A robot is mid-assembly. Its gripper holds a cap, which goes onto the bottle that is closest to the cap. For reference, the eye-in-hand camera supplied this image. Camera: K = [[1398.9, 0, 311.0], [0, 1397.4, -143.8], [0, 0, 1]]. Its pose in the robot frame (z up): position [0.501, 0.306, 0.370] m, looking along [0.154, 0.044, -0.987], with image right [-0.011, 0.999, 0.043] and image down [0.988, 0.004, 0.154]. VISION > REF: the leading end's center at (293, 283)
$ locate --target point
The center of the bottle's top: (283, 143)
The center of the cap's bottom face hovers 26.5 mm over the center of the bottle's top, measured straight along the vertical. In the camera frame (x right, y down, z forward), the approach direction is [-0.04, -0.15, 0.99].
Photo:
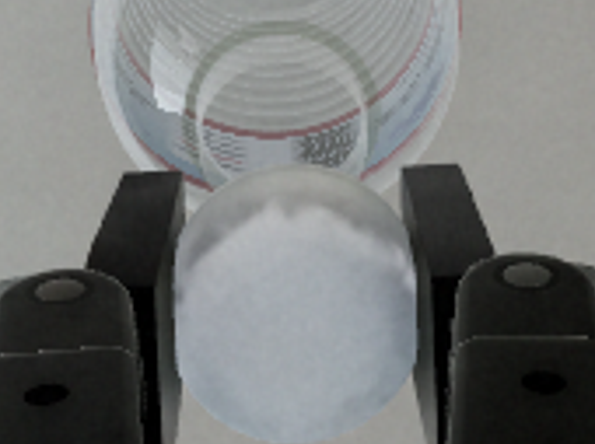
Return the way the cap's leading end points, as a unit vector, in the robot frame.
[0.07, 0.01, -1.00]
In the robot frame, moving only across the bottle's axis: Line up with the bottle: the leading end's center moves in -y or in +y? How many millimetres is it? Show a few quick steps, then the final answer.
Move right ≈ -0.2 mm, along [-0.07, 1.00, 0.00]
Move away from the camera ≈ -6.7 mm, along [1.00, 0.07, 0.00]
y: -0.2 × 1.0 + -6.7 × 0.07 = -0.7 mm
=> -y, 0.7 mm
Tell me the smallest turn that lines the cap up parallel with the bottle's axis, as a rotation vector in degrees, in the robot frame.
[-1, 4, 0]
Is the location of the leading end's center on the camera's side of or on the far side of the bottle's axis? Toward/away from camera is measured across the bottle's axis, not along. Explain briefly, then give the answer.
Leading end at (293, 283), bottle at (283, 143)
Gap along the axis ≈ 26.5 mm
Pushed straight on, it lands at (287, 191)
Its miss has a component of 48.4 px away from the camera
Scale that way ≈ 7.21 px/mm
Offset = 48.4 / 7.21 = 6.7 mm
=> far side
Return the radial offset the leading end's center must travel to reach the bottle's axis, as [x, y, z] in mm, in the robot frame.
[-6.7, -0.7, 0.0]
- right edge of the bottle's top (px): (368, 137)
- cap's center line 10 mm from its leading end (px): (295, 319)
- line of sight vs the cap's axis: 22 deg
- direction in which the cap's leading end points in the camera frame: [-0.03, -0.09, 1.00]
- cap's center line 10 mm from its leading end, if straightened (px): (296, 325)
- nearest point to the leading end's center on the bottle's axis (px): (288, 227)
